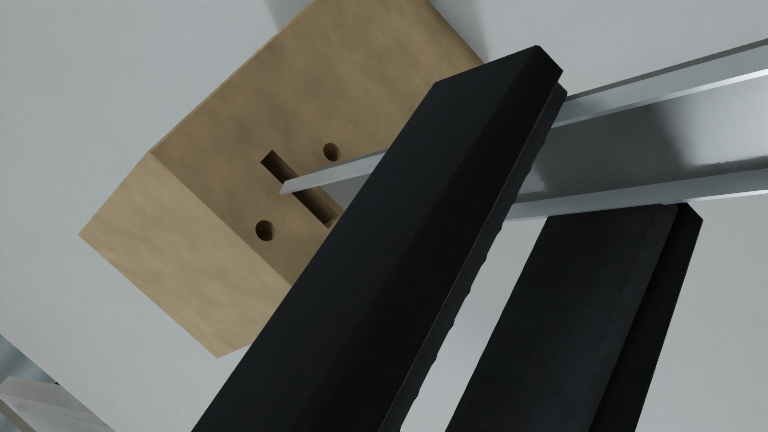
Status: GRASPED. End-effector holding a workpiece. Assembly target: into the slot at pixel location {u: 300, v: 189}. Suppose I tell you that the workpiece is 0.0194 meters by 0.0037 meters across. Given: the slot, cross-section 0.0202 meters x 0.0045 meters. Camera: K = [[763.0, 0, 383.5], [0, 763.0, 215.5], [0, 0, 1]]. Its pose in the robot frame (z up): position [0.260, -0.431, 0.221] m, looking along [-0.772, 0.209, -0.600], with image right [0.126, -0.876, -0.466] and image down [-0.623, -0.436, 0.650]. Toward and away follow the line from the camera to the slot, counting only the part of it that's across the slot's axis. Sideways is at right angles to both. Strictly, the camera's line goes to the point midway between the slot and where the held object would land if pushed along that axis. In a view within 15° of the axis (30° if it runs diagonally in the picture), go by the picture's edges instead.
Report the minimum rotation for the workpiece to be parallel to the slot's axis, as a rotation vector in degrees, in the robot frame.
[6, 10, 8]
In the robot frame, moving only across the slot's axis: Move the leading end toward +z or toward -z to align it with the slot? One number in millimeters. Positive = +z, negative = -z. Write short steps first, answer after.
Move toward the bottom of the picture ≈ -5.9 mm, along [-0.50, -0.84, 0.23]
Move further from the camera ≈ 2.3 mm, along [-0.12, -0.20, -0.97]
z: -5.9 × 0.23 + 2.3 × -0.97 = -3.6 mm
Final answer: -3.6
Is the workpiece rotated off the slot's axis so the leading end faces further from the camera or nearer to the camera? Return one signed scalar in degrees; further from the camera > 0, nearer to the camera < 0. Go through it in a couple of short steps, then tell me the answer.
Leading end at [321, 209]
50 mm back along its center line: [475, 179]
If it were straight, that would be at [478, 106]
The difference has a component of 36.2 px nearer to the camera
At about 4.39 px/mm, that's 36.2 / 4.39 = 8.2 mm
Its rear end leans asin(8.2 / 50) = 9° that way, so its leading end points further from the camera
Final answer: 9
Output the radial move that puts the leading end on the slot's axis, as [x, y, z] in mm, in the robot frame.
[2.6, 4.5, -3.5]
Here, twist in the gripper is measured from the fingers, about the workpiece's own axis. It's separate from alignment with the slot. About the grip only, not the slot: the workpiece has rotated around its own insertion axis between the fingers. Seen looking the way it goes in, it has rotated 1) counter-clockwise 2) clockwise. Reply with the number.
1
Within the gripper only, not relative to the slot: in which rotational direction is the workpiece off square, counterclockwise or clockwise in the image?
Counterclockwise
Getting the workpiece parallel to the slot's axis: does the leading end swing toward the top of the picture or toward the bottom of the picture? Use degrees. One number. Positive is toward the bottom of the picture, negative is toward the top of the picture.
10
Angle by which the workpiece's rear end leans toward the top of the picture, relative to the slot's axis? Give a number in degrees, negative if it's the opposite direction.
-10
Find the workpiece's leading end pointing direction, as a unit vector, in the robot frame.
[-0.77, 0.61, -0.20]
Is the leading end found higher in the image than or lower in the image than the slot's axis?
Lower
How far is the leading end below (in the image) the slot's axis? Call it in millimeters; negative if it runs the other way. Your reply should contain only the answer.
5.9
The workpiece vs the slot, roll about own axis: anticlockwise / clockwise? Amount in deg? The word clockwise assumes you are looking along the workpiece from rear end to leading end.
17° anticlockwise
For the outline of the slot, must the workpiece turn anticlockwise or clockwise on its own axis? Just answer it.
Clockwise
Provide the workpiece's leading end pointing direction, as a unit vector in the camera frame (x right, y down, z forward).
[-0.54, 0.08, 0.84]
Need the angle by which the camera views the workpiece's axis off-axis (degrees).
28
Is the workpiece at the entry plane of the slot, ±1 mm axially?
No
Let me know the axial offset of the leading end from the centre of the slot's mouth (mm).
5.3
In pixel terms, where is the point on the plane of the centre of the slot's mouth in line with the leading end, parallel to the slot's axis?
[308, 217]
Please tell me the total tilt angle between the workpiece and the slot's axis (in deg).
14
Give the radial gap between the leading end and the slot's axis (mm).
6.3
